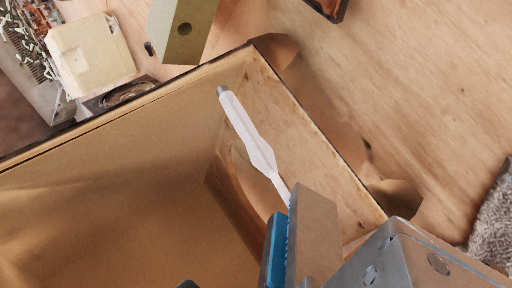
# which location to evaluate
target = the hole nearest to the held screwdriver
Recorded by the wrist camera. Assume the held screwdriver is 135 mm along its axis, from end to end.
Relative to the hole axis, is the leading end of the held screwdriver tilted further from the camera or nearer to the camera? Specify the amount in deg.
4 degrees further
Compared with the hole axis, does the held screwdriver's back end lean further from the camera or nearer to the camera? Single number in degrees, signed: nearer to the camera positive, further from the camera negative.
4
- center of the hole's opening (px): (184, 29)
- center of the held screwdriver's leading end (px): (221, 89)
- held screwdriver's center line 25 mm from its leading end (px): (236, 114)
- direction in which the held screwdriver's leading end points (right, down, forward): [-0.40, -0.66, 0.63]
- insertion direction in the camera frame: [-0.42, -0.70, 0.58]
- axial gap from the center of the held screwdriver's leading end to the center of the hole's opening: 71 mm
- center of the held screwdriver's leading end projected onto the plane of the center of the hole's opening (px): (186, 29)
